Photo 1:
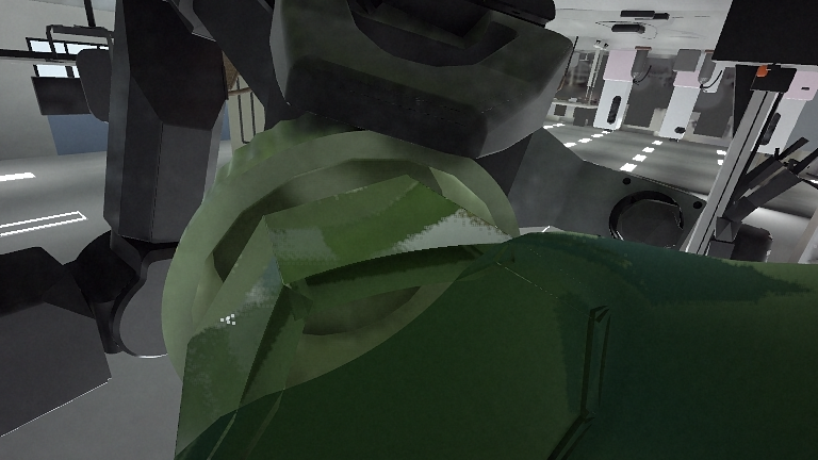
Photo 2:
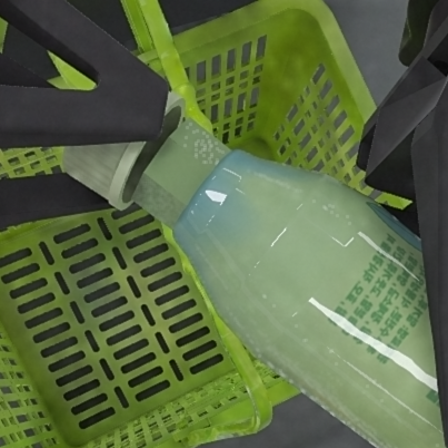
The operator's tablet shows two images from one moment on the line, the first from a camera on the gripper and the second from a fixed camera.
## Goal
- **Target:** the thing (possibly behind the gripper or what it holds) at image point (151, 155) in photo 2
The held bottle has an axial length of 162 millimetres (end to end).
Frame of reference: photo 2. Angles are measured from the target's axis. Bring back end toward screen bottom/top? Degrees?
Toward screen top, 5°
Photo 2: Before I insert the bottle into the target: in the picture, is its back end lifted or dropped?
Dropped
